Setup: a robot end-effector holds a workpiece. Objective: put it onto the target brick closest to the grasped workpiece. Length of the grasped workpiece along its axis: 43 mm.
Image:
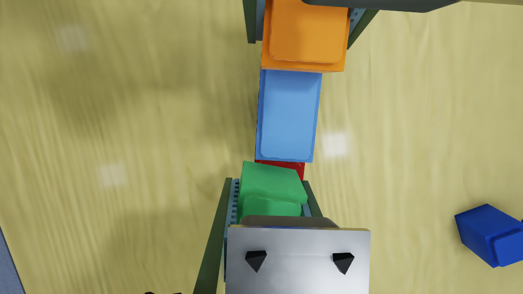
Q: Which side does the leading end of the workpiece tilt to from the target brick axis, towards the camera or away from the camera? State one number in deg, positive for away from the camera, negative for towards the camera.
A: -2

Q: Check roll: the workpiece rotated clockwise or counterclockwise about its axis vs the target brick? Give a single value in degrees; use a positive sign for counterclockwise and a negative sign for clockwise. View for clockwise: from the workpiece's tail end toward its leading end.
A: -7

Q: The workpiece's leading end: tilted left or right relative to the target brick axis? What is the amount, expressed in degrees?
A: left, 1°

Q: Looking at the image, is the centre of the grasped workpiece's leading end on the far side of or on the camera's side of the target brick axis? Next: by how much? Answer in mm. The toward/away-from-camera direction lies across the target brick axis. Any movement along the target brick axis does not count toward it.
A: far side, 0.2 mm

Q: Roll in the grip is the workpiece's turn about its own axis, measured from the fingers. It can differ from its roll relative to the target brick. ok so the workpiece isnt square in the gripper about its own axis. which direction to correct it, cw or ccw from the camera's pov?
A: ccw

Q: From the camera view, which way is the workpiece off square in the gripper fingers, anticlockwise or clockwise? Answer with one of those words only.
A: clockwise

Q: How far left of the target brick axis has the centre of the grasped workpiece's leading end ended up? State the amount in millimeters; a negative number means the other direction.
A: 9.4

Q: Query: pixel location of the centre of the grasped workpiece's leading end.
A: (264, 189)

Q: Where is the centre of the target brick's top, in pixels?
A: (279, 182)

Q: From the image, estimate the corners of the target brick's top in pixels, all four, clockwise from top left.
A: (259, 160), (302, 163), (298, 204), (256, 201)

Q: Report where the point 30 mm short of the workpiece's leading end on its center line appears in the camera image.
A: (267, 212)

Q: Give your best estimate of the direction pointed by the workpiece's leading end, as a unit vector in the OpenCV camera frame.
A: [-0.03, -0.26, 0.97]

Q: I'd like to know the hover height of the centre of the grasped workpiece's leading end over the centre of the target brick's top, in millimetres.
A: 7.4 mm

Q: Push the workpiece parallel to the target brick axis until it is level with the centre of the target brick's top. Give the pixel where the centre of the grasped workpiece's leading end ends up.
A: (264, 185)

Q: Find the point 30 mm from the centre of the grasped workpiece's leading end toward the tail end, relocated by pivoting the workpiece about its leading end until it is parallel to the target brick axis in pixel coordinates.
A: (266, 211)
